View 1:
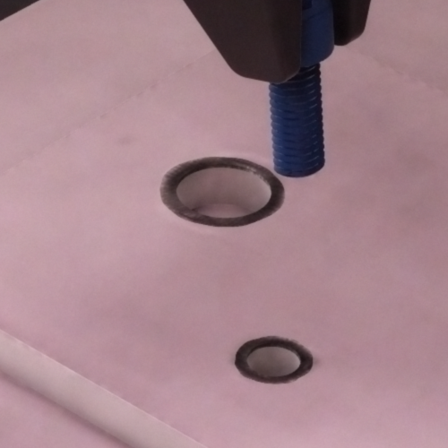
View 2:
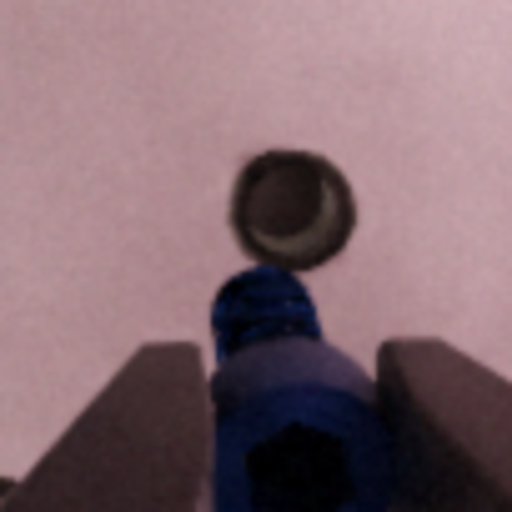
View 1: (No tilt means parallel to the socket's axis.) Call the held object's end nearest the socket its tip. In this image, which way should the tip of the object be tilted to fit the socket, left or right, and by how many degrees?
Left, 6 degrees
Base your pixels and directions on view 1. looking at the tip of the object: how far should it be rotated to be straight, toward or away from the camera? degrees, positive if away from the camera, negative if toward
+5°
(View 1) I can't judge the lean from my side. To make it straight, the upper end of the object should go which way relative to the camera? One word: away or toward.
toward
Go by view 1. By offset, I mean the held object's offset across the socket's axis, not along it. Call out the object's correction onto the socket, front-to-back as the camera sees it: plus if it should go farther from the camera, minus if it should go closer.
-6.1 mm
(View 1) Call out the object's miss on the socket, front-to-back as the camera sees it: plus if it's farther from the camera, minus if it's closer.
+6.1 mm
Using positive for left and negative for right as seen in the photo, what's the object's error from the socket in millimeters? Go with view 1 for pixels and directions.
-2.4 mm
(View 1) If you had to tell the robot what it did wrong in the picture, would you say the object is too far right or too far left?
I'd say it's too far right.
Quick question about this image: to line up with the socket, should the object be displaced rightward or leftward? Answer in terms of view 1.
It should be displaced leftward.
